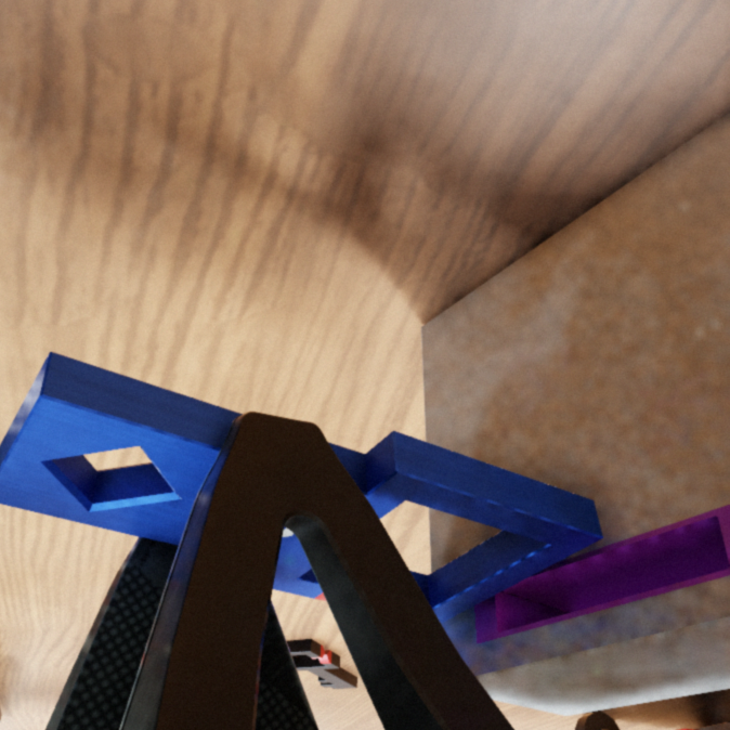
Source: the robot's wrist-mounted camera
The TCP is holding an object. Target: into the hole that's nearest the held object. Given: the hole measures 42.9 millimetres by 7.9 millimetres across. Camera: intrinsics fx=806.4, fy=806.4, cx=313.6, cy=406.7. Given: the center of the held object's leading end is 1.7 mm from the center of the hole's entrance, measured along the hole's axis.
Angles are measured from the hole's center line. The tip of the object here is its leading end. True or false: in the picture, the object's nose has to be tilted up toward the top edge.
False
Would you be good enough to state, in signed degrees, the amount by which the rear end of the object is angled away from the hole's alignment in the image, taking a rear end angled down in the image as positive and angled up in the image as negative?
+2°
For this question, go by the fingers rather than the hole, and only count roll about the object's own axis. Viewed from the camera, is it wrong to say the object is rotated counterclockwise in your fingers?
No
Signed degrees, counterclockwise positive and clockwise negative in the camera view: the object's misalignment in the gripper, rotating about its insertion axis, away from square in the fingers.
5°
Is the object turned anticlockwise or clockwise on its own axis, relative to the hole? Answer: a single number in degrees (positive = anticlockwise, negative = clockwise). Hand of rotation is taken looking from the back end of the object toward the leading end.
6
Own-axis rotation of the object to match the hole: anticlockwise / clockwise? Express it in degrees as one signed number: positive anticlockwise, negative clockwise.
-6
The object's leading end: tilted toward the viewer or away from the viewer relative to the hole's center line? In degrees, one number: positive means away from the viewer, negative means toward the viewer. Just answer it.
-4
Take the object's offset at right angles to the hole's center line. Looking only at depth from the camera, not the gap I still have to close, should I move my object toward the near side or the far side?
Toward the near side.
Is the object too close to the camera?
No.
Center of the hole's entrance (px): (596, 579)
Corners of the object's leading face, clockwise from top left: (432, 592), (594, 499), (604, 538), (436, 626)
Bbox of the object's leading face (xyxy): [432, 499, 604, 626]
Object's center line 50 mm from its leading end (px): (257, 498)
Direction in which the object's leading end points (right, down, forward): [0.85, 0.30, 0.43]
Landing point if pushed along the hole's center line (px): (515, 570)
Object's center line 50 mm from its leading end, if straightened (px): (271, 488)
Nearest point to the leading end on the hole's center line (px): (589, 577)
